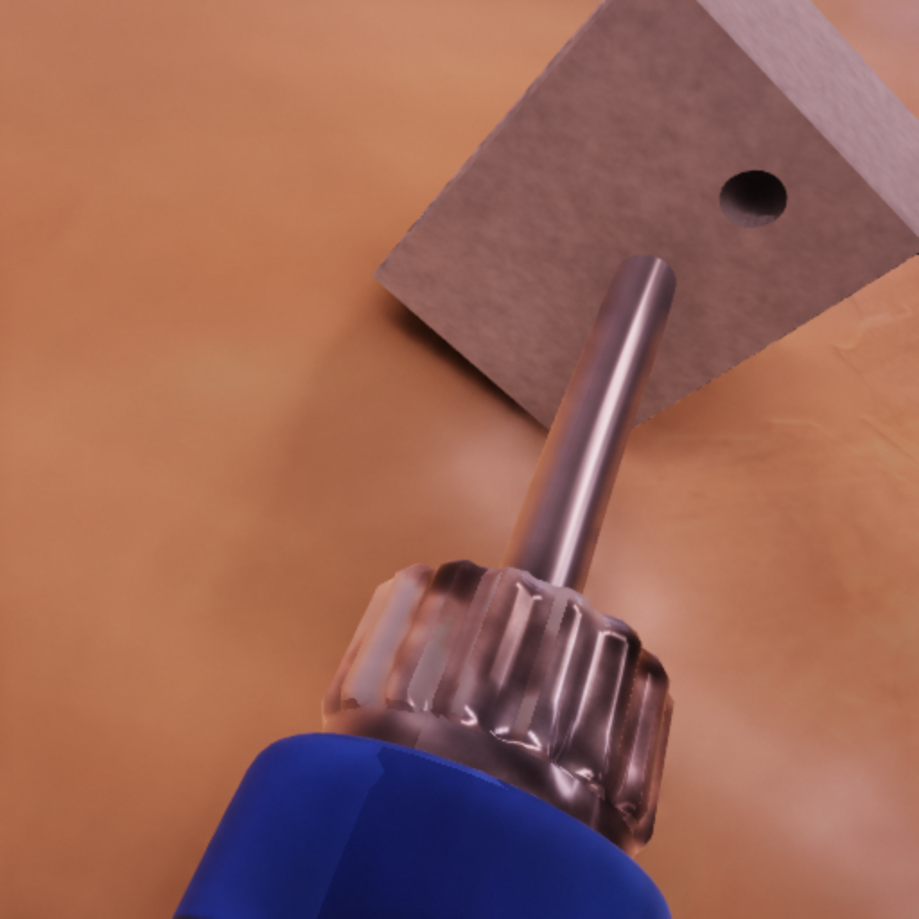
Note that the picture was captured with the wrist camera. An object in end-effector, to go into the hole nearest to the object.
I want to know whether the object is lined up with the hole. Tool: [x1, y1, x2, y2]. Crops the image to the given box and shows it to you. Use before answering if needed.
[479, 120, 919, 560]
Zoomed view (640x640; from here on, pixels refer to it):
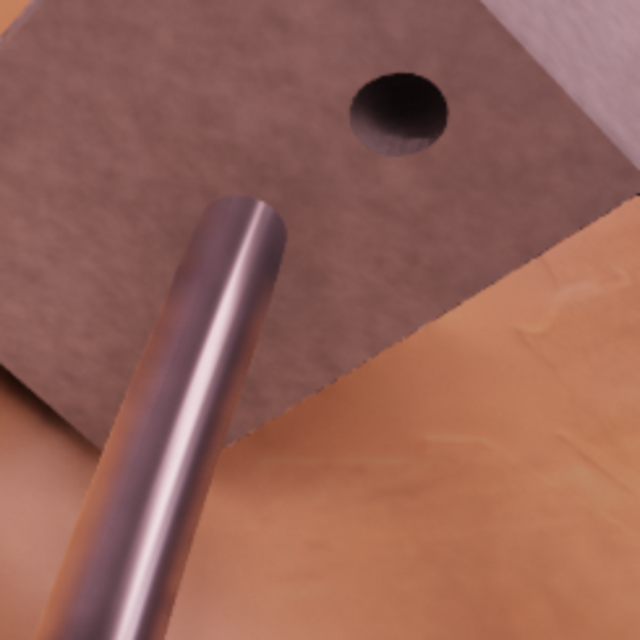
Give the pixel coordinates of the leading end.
(241, 232)
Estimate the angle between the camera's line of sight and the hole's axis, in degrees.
28°
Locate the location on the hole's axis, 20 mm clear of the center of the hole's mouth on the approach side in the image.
(362, 224)
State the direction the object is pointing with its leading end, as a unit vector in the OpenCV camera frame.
[0.33, -0.74, 0.59]
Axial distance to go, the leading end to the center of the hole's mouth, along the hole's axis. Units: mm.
27 mm
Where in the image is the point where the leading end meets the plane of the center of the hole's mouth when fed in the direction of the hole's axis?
(305, 86)
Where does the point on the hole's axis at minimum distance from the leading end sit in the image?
(347, 268)
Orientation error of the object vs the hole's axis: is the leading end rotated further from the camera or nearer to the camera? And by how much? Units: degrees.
Nearer, 4°
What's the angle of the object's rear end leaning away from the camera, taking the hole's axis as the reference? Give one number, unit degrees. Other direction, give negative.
4
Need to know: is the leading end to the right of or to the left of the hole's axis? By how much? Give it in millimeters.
Left, 9 mm
